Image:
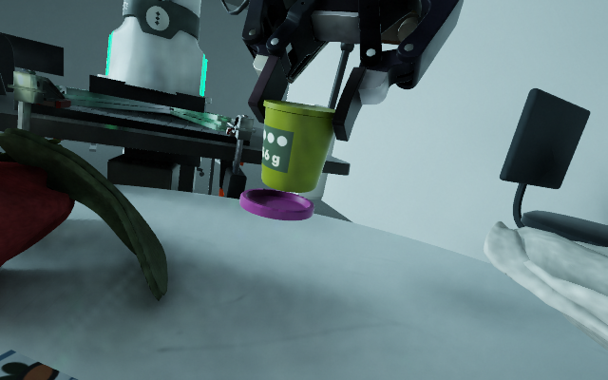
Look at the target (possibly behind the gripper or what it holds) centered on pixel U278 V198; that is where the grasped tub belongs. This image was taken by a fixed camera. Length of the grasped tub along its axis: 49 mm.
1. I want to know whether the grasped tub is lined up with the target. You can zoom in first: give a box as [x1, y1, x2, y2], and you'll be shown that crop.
[210, 110, 360, 260]
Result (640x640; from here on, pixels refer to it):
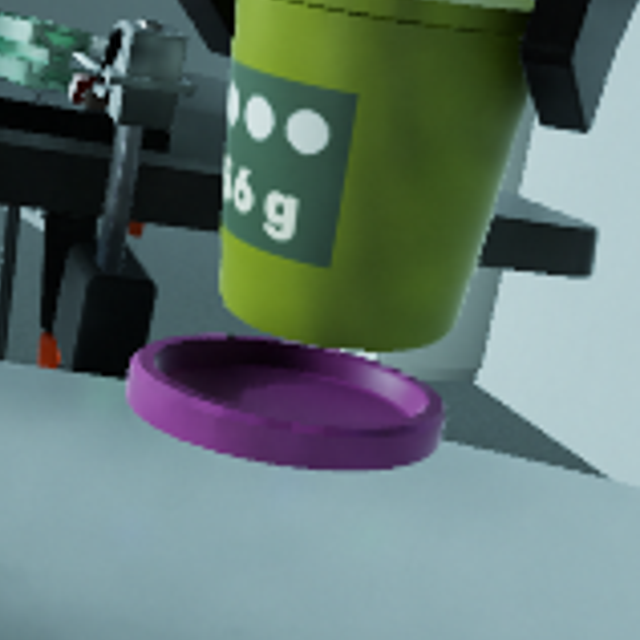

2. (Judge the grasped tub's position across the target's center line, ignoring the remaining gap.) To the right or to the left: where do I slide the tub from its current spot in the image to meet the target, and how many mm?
To the left, 5.2 mm

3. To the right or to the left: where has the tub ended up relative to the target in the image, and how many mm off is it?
To the right, 5.2 mm

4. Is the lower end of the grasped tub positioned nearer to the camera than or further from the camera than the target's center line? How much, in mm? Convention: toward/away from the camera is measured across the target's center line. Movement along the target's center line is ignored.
Hard to tell from this view: somewhere between 9.0 mm nearer and 2.0 mm further. I'd look again from closer, or from another side.

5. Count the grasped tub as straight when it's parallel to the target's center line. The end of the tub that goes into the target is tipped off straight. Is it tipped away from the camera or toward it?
away

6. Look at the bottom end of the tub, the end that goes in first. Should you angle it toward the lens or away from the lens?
toward

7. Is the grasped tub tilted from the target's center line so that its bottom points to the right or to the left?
right

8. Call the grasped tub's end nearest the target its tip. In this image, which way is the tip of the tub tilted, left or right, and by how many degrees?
Right, 2 degrees

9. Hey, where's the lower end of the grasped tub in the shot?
(338, 308)

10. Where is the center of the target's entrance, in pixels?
(293, 376)

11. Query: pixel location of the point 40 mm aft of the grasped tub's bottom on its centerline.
(375, 46)

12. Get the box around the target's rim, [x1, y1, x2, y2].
[159, 338, 424, 421]

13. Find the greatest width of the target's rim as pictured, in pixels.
269 px

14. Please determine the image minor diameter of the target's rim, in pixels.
70 px

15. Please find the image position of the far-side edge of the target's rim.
(300, 345)

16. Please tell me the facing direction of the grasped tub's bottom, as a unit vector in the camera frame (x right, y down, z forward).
[-0.15, 0.93, 0.34]

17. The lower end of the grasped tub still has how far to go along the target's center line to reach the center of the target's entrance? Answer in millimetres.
12.3 mm

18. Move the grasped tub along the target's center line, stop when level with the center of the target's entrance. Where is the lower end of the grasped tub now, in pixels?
(325, 384)
